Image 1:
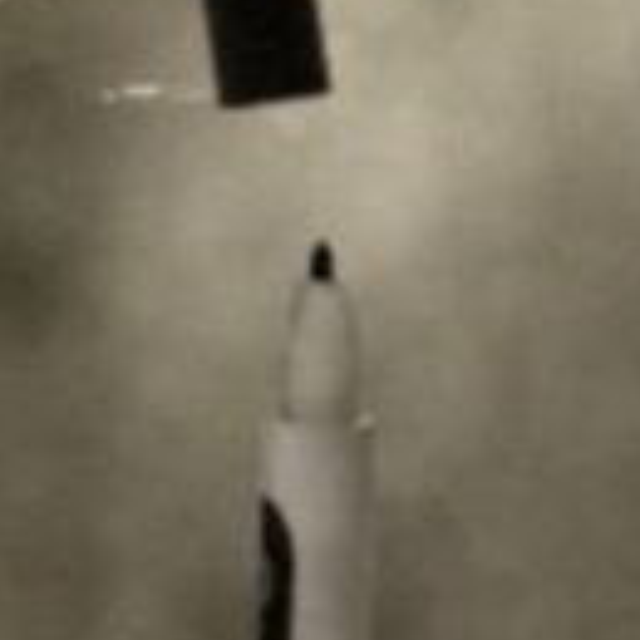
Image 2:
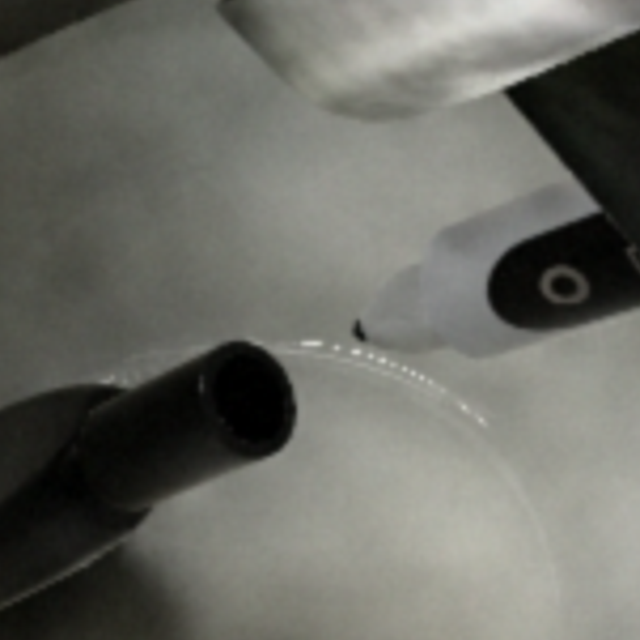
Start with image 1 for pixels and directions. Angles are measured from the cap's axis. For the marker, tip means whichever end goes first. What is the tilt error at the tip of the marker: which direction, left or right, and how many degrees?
Right, 9°

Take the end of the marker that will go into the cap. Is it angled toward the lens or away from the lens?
Away from the lens

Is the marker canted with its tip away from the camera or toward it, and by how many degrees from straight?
Tip away from the camera, 4°

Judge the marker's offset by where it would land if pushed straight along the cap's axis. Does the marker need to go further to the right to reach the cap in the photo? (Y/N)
N

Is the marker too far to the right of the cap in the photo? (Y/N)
Y
